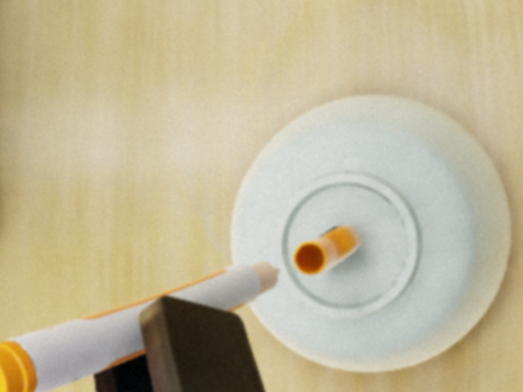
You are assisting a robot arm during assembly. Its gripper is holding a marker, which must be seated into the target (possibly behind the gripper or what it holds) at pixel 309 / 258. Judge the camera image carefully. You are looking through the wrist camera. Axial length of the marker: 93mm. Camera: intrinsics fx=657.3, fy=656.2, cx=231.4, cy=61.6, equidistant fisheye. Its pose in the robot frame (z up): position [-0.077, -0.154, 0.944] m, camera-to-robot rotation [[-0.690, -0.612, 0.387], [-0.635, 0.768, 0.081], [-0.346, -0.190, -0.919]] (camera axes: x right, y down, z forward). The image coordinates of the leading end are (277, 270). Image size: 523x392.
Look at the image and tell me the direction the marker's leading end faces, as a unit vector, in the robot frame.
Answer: [-0.07, -0.22, -0.97]
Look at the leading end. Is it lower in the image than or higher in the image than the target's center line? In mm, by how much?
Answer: lower, 1 mm
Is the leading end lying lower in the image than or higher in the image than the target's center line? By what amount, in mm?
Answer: lower, 1 mm
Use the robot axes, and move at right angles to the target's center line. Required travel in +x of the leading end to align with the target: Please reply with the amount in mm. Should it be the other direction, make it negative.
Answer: -1
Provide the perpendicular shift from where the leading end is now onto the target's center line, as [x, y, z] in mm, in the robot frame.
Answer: [-1.1, -1.9, 0.0]
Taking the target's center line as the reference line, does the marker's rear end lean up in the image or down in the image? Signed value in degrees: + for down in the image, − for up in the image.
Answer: 7
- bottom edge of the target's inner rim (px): (309, 272)
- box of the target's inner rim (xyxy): [295, 244, 324, 272]
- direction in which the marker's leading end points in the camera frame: [0.53, 0.06, 0.85]
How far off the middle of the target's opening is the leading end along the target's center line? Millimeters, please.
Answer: Can't tell exactly from nearly end-on: about 20 to 41 mm. A side view would settle it.
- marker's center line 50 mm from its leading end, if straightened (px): (204, 297)
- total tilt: 13°
